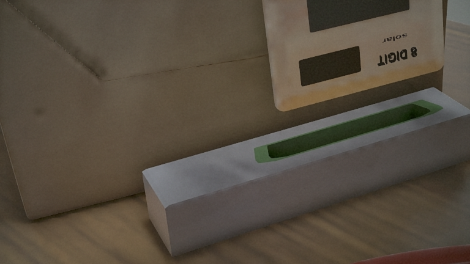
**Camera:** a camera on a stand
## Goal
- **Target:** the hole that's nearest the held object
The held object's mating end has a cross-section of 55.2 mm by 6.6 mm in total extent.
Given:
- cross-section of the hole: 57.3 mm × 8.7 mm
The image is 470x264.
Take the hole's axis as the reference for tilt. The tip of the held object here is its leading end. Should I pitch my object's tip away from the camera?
Yes.

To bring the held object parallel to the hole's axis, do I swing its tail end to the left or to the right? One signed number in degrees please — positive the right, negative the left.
5

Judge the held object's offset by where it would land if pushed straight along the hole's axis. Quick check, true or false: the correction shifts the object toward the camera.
False

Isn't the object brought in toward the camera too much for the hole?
Yes

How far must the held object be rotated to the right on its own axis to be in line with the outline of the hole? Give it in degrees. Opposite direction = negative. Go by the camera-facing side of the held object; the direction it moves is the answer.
1

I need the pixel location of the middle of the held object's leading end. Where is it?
[361, 89]

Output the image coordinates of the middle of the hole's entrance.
[349, 129]

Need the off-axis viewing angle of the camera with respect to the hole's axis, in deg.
60°

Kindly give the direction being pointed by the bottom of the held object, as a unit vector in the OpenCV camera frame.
[0.13, 0.92, 0.36]

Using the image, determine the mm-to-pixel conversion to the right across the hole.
3.2

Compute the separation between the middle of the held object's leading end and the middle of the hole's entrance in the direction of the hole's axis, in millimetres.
19 mm

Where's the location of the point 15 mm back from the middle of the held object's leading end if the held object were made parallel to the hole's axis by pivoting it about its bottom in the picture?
[361, 41]

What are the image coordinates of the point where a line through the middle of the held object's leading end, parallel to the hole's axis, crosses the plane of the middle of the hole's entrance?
[360, 146]
